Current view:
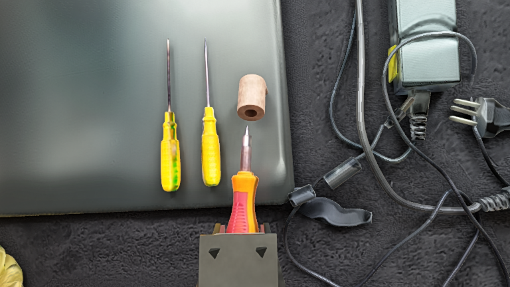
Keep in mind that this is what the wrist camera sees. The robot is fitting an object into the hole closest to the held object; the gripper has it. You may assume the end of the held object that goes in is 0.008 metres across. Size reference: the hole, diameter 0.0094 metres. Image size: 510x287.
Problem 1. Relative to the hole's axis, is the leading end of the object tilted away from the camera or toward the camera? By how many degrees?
18 degrees toward

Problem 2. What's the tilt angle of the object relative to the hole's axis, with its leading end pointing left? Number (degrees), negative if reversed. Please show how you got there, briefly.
Leading end at [247, 125]
50 mm back along its center line: [244, 193]
If it were straight, that would be at [243, 189]
The difference has a component of 1.3 px right
At about 1.46 px/mm, that's 1.3 / 1.46 = 0.9 mm
Its back end leans asin(0.9 / 50) = 1° that way, so its leading end points left
=> 1

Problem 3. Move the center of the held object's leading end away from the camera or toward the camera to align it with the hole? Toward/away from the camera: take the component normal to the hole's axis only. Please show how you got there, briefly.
Leading end at [247, 125], hole at [250, 113]
Gap along the axis ≈ 7.7 mm
Pushed straight in, it lands at [247, 117]
Its miss has a component of 4.3 px away from the camera
Scale that way ≈ 0.79 px/mm
Offset = 4.3 / 0.79 = 5.4 mm
=> toward

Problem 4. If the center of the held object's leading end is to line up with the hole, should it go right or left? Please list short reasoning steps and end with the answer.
Leading end at [247, 125], hole at [250, 113]
Gap along the axis ≈ 7.7 mm
Pushed straight in, it lands at [247, 117]
Its miss has a component of 2.8 px left
Scale that way ≈ 1.32 px/mm
Offset = 2.8 / 1.32 = 2.1 mm
=> right

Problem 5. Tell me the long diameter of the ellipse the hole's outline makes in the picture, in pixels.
13

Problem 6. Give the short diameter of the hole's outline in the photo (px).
8

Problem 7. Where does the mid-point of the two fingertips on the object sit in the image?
[242, 237]

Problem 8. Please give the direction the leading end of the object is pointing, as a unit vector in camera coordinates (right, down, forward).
[0.03, -0.98, 0.21]

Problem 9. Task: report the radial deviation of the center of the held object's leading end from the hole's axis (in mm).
5.8
